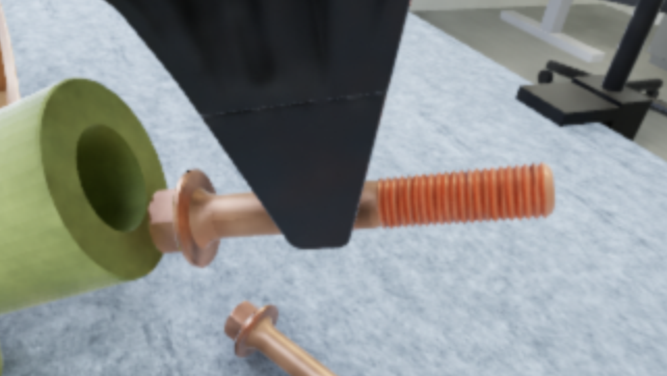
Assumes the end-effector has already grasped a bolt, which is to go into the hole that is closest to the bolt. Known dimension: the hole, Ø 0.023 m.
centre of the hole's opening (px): [113, 177]
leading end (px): [162, 221]
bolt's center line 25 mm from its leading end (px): [273, 212]
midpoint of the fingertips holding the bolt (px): [332, 227]
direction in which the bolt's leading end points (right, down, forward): [-0.91, 0.06, 0.42]
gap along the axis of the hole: 4.1 mm
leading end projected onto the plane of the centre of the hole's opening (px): [147, 226]
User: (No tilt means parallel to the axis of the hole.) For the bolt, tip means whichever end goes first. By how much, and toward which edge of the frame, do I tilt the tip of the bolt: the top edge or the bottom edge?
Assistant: 11° toward the bottom edge
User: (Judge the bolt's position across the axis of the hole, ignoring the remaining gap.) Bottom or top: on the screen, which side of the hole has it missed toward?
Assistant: bottom
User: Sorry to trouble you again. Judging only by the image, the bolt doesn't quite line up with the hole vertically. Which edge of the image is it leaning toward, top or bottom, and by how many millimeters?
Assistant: Bottom, 11.9 mm
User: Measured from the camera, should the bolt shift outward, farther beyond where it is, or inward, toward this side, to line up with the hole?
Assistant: Inward
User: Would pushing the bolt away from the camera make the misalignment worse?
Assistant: Yes
